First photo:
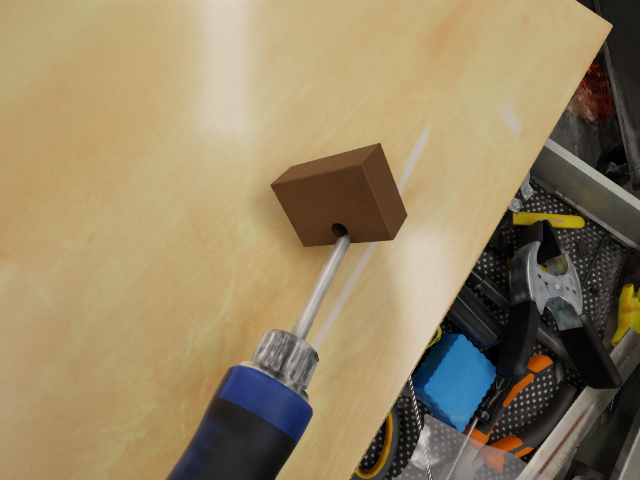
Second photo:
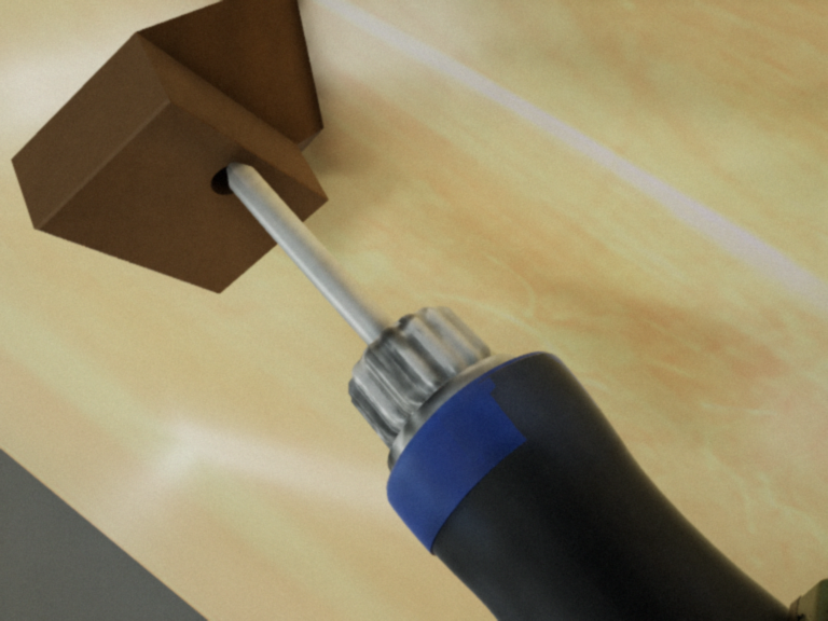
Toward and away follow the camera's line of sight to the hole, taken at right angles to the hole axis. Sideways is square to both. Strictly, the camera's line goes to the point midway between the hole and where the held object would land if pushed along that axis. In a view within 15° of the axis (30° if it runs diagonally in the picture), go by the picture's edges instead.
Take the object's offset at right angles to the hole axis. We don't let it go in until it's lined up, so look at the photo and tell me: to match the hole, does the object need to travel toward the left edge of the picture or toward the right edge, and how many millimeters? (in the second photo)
Toward the left edge, 1.7 mm

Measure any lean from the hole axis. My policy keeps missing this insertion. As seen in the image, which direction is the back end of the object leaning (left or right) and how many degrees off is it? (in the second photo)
Right, 9 degrees

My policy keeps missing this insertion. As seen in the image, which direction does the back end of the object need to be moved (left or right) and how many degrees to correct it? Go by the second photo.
Left, 9 degrees

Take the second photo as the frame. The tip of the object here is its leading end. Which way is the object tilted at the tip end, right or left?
Left

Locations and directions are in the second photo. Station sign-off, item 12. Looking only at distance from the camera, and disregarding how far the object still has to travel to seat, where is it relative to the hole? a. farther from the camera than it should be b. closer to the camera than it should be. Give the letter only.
b

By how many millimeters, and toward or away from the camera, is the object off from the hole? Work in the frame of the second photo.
4.2 mm toward the camera.

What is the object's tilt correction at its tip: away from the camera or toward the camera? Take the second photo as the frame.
The tip needs 2° toward the camera.

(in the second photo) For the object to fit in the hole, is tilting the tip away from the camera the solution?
No
